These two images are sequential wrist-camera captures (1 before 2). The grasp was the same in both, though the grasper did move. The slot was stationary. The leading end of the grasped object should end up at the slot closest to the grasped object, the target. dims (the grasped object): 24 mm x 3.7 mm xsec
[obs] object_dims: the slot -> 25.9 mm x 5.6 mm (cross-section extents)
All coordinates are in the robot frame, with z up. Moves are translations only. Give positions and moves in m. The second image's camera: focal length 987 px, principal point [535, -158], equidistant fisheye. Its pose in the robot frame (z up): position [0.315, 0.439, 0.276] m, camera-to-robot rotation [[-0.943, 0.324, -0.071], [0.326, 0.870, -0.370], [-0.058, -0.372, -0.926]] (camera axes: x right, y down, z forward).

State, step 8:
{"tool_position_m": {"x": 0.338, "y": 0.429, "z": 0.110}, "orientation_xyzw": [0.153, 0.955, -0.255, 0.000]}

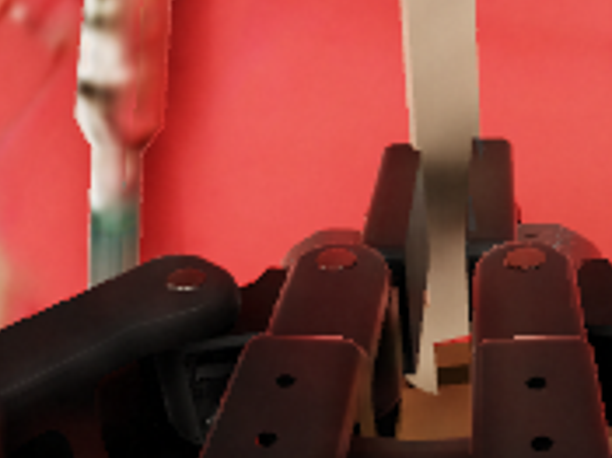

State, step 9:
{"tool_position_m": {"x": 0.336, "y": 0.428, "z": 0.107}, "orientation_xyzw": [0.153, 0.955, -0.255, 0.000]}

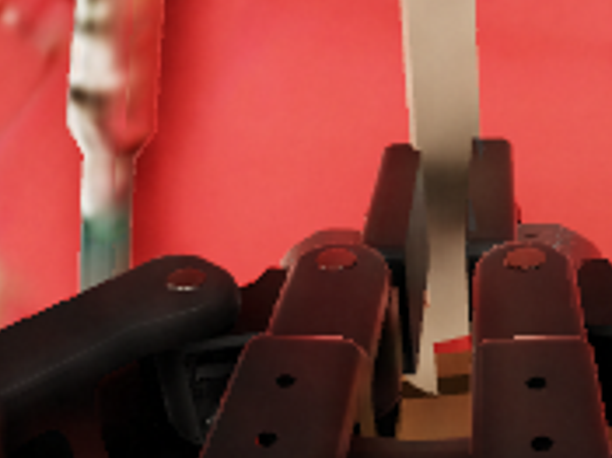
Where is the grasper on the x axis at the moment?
0.336
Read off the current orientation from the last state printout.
[0.153, 0.955, -0.255, 0.000]
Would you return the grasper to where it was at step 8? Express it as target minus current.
{"x": 0.002, "y": 0.001, "z": 0.003}
